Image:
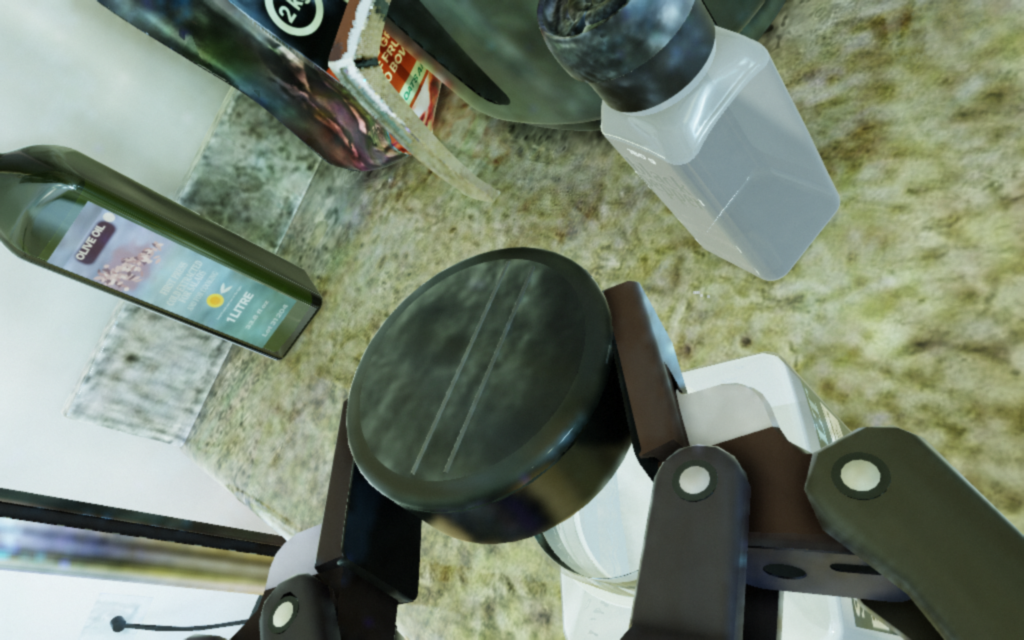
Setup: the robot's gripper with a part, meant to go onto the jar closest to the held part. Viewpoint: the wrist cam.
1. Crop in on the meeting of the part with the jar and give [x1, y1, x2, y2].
[230, 60, 810, 640]
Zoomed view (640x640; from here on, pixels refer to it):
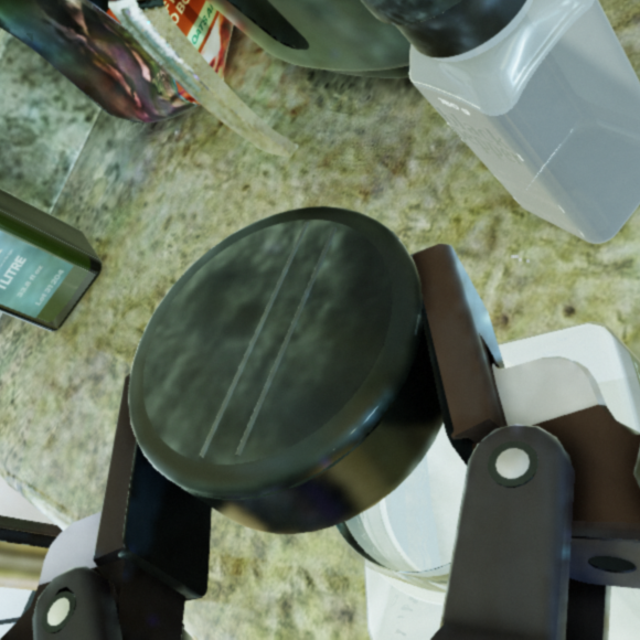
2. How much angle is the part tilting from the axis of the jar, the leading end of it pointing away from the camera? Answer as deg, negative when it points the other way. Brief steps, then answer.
Leading end at [312, 385]
10 mm back along its center line: [287, 358]
If it were straight, that would be at [277, 369]
The difference has a component of 2.7 px toward the camera
At about 4.07 px/mm, that's 2.7 / 4.07 = 0.7 mm
Its rear end leans asin(0.7 / 10) = 4° that way, so its leading end points away from the camera
Final answer: 4
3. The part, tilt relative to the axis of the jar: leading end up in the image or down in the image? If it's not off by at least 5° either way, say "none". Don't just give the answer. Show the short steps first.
Leading end at [312, 385]
10 mm back along its center line: [287, 358]
If it were straight, that would be at [277, 369]
The difference has a component of 13.6 px up in the image
At about 5.79 px/mm, that's 13.6 / 5.79 = 2.3 mm
Its rear end leans asin(2.3 / 10) = 13° that way, so its leading end points down in the image
Final answer: down
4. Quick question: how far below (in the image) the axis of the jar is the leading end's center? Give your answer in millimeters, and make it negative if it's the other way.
-4.3
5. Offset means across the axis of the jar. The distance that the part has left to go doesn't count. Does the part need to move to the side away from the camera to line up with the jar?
No
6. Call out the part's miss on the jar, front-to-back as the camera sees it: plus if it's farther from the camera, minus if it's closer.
+4.8 mm
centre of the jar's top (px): [410, 454]
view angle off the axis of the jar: 33°
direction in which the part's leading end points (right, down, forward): [0.45, 0.57, 0.69]
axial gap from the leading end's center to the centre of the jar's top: 30.9 mm
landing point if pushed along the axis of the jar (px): [400, 426]
